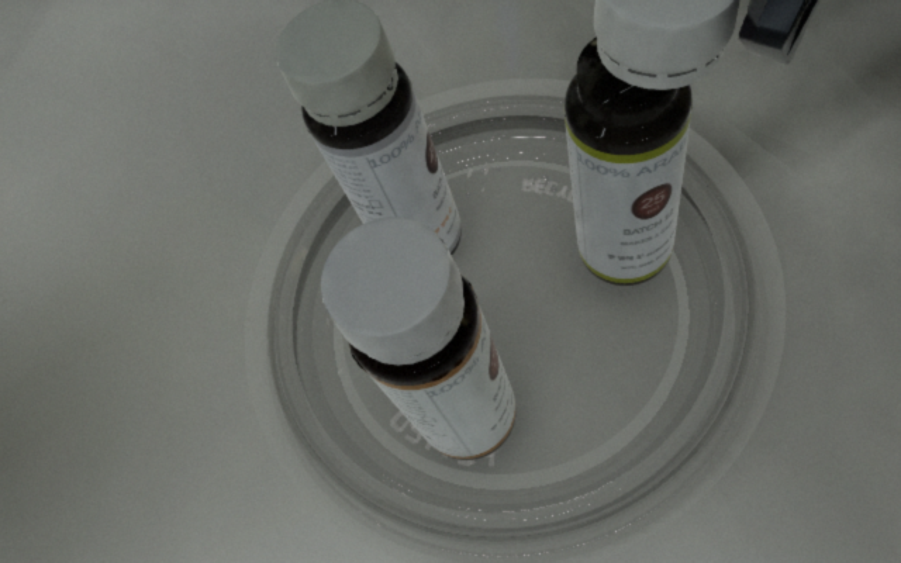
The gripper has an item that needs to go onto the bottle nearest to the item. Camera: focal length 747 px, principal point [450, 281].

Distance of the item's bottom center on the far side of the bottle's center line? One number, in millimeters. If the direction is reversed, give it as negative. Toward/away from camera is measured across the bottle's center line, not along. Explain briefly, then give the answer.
Bottom at [659, 43], bottle at [627, 64]
Gap along the axis ≈ 8.9 mm
Pushed straight on, it lands at [657, 79]
Its miss has a component of 15.3 px towards the camera
Scale that way ≈ 4.37 px/mm
Offset = 15.3 / 4.37 = 3.5 mm
Answer: -3.5
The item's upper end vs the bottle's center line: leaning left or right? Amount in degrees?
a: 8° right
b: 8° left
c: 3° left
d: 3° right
d
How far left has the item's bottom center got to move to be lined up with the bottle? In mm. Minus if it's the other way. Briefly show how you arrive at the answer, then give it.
Bottom at [659, 43], bottle at [627, 64]
Gap along the axis ≈ 8.9 mm
Pushed straight on, it lands at [657, 79]
Its miss has a component of 30.4 px right
Scale that way ≈ 5.77 px/mm
Offset = 30.4 / 5.77 = 5.3 mm
Answer: 5.3
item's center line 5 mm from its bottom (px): [663, 19]
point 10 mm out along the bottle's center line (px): [628, 23]
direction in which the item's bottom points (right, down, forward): [0.14, 0.47, 0.87]
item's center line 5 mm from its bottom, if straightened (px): [661, 20]
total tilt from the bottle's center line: 4°
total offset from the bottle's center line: 6.3 mm
